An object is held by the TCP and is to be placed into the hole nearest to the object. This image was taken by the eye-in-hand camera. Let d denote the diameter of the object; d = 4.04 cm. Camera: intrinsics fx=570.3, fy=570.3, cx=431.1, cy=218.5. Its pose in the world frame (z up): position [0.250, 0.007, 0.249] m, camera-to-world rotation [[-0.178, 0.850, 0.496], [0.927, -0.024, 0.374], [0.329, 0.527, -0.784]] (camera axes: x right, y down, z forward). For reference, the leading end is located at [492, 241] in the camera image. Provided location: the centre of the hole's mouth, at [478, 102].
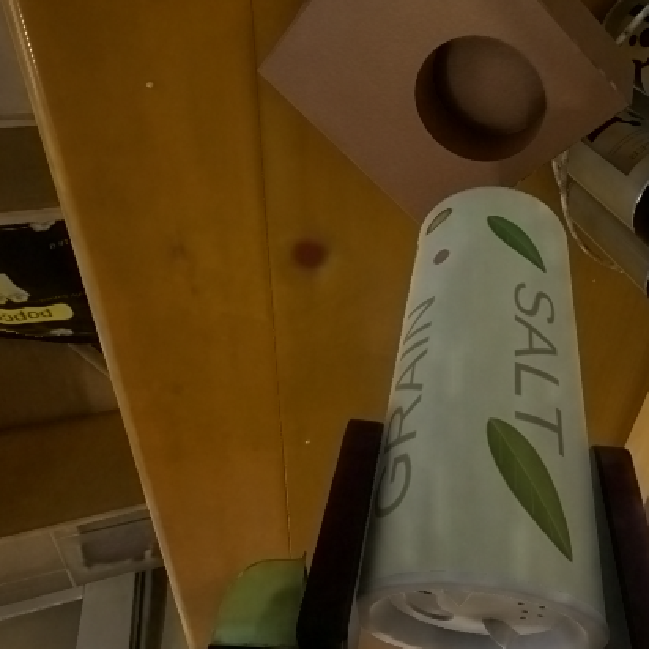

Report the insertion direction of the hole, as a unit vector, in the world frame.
[-0.16, 0.58, -0.80]
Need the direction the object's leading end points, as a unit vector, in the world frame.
[-0.19, 0.40, -0.90]
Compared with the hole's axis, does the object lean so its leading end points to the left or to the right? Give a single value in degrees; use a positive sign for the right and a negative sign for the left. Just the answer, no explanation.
-12.1
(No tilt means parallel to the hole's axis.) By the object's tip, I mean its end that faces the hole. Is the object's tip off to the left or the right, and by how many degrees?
The left, 12.1°
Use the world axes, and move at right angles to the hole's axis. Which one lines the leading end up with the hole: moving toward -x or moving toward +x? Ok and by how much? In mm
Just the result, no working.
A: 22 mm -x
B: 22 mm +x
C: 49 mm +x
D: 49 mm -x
A
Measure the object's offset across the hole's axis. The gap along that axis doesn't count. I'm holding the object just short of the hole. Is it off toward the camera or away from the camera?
It's off away from the camera.
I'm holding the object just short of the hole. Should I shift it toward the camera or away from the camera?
I should shift it toward the camera.
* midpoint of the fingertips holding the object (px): [479, 455]
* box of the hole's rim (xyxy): [414, 35, 546, 161]
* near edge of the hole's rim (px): [503, 41]
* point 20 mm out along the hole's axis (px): [461, 131]
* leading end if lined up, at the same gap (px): [444, 158]
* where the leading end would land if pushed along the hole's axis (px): [516, 176]
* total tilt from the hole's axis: 12.1°
